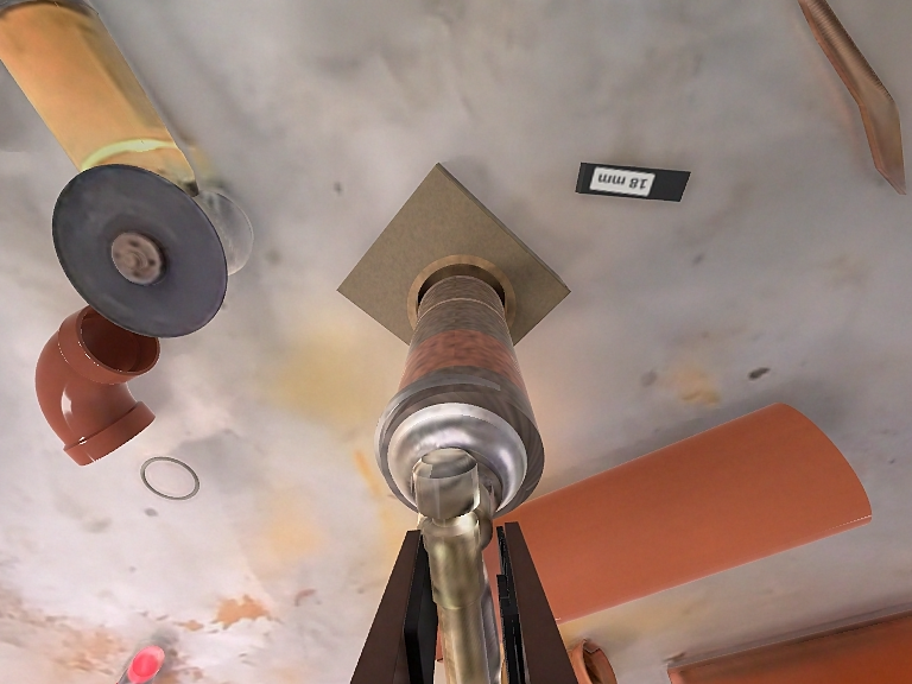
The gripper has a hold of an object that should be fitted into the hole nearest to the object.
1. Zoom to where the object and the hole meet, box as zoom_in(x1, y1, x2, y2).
zoom_in(220, 160, 680, 620)
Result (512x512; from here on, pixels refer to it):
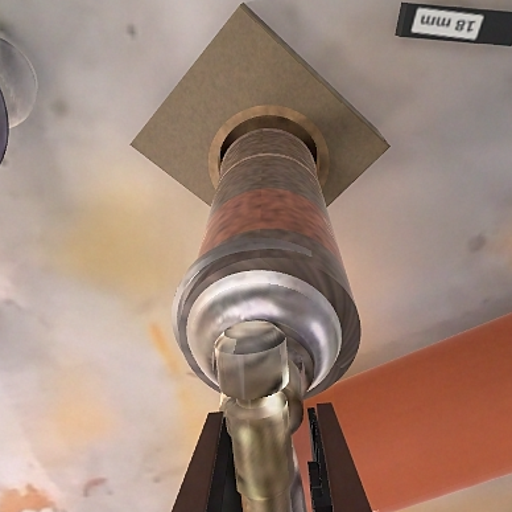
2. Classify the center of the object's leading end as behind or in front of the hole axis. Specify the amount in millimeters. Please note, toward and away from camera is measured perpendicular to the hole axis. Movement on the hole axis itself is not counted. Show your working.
Leading end at [268, 175], hole at [268, 165]
Gap along the axis ≈ 2.5 mm
Pushed straight in, it lands at [268, 173]
Its miss has a component of 8.3 px away from the viewer
Scale that way ≈ 1.36 px/mm
Offset = 8.3 / 1.36 = 6.1 mm
Final answer: behind, 6.1 mm
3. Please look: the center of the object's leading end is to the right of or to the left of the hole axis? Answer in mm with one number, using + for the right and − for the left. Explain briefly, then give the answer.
Leading end at [268, 175], hole at [268, 165]
Gap along the axis ≈ 2.5 mm
Pushed straight in, it lands at [268, 173]
Its miss has a component of 0.6 px to the left
Scale that way ≈ 1.44 px/mm
Offset = 0.6 / 1.44 = 0.4 mm
Final answer: -0.4
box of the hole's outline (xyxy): [217, 115, 319, 211]
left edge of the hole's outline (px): [217, 165]
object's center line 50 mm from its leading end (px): [268, 203]
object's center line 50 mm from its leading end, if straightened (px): [268, 206]
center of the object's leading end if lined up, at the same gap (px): [268, 166]
